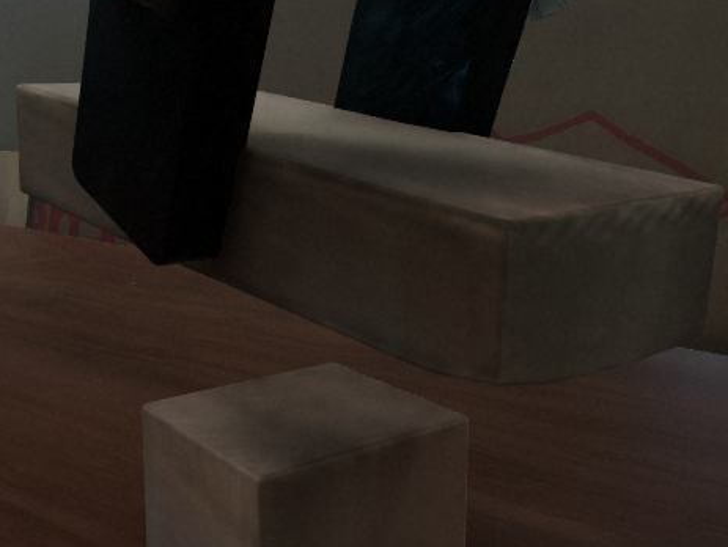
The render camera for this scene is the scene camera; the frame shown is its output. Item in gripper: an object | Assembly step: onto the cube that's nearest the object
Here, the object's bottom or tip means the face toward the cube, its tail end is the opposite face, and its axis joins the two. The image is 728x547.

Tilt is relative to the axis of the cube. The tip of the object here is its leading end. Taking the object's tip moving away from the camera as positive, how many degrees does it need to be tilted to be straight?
-5°

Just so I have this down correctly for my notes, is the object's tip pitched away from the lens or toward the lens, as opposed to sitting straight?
Away

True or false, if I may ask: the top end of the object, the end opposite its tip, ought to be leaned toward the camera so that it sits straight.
False

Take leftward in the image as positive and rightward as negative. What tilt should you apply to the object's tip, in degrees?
-2°
